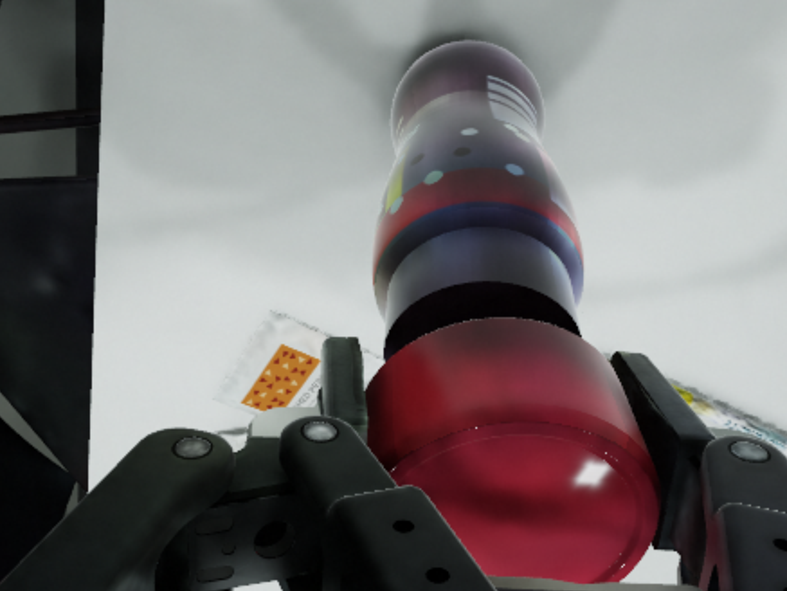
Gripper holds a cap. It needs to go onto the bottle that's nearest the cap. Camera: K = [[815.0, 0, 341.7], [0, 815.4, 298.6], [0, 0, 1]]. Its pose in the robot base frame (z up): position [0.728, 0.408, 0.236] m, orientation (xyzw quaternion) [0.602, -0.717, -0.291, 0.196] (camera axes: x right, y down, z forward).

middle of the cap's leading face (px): [487, 424]
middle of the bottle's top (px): [482, 357]
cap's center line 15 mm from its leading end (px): [497, 479]
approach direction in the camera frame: [0.07, -0.65, 0.75]
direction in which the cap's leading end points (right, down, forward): [0.04, -0.54, 0.84]
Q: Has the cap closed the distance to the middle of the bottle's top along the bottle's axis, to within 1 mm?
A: no
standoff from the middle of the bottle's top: 18.5 mm
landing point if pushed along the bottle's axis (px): [482, 357]
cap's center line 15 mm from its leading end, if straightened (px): [493, 487]
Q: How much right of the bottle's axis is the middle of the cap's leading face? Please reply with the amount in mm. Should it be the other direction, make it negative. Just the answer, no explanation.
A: 0.0
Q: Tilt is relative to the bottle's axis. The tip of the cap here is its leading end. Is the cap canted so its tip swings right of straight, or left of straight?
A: Left
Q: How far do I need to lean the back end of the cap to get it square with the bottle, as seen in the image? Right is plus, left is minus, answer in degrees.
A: -3°
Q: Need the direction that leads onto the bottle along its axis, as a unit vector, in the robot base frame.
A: [0.00, 0.00, -1.00]
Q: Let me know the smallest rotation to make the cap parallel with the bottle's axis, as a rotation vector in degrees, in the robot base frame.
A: [-3, -8, 0]
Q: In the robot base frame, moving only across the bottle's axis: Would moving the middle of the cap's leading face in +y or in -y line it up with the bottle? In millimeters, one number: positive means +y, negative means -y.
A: 0.0
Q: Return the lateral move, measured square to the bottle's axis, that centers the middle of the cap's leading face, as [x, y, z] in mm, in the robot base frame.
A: [-0.1, 0.0, 0.0]
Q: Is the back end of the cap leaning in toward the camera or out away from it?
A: toward
